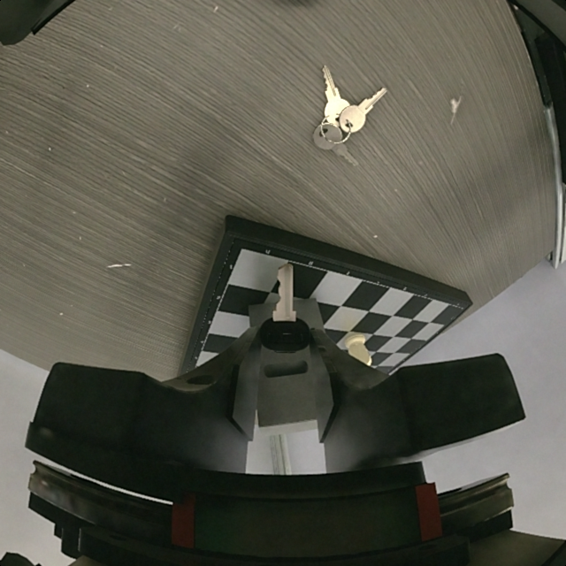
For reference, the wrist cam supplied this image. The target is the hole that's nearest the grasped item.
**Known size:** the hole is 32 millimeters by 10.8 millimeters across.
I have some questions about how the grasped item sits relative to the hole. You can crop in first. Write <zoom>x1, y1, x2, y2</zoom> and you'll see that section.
<zoom>210, 200, 430, 420</zoom>
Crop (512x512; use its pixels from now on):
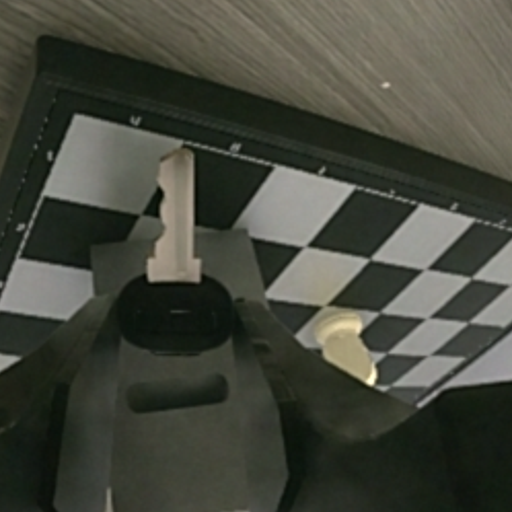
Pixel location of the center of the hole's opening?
[177, 393]
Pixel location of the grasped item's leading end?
[175, 347]
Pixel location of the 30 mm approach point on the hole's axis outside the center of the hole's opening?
[177, 345]
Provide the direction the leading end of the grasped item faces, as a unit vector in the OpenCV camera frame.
[0.02, 0.71, 0.71]
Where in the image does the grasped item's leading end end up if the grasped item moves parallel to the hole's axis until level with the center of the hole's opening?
[177, 416]
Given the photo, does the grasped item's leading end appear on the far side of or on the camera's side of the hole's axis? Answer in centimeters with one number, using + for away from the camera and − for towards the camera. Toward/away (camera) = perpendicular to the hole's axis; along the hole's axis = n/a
-0.80
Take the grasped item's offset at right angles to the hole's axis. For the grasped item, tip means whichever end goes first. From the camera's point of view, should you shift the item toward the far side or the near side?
The far side
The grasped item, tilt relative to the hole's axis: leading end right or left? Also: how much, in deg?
0°
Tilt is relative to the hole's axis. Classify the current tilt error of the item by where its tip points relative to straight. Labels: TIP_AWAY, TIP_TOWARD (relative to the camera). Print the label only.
TIP_TOWARD
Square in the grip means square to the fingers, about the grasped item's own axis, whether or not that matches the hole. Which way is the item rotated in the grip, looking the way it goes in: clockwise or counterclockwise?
clockwise
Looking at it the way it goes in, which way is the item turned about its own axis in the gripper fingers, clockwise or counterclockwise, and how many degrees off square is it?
2° clockwise
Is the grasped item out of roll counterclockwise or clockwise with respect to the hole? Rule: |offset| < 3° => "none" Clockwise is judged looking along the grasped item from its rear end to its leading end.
clockwise
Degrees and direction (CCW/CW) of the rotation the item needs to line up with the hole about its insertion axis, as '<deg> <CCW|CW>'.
10 CCW
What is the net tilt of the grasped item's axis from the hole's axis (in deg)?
2
